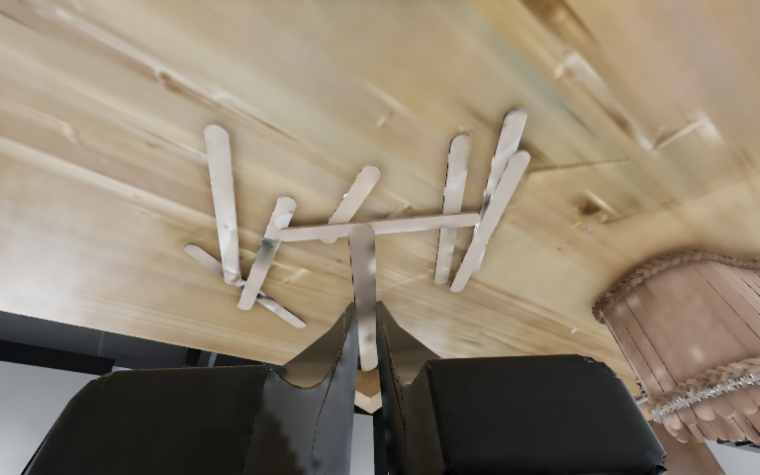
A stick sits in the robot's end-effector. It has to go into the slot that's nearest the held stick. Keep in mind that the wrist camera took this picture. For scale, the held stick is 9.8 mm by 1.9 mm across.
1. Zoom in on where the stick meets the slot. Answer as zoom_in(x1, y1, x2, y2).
zoom_in(310, 310, 410, 410)
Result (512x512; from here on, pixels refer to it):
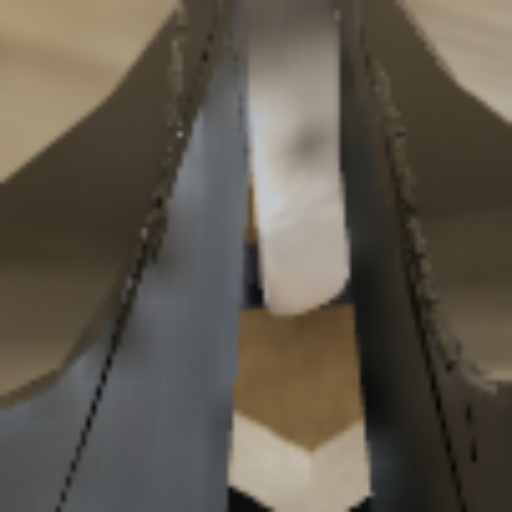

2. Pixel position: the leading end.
(307, 304)

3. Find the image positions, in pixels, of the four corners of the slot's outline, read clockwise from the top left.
(245, 247), (365, 242), (368, 300), (244, 305)

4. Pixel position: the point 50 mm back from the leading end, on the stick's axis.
(293, 72)

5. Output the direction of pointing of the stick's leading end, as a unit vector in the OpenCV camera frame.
[0.00, 0.73, 0.69]

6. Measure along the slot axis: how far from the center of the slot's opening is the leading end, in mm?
8.5 mm

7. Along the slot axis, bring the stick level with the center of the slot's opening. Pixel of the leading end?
(308, 331)

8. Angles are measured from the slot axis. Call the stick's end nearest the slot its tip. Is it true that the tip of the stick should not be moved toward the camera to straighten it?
Yes

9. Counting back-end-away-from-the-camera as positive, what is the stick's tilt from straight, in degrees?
3 degrees

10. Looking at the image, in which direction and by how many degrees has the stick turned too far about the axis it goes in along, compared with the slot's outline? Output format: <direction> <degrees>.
counterclockwise 19

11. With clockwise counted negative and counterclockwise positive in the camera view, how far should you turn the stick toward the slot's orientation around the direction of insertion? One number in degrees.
-19°

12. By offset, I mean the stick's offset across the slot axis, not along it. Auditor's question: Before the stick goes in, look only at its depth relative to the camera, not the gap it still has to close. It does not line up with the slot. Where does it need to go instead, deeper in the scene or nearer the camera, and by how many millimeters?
Deeper in the scene, 7.0 mm

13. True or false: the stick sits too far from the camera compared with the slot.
False
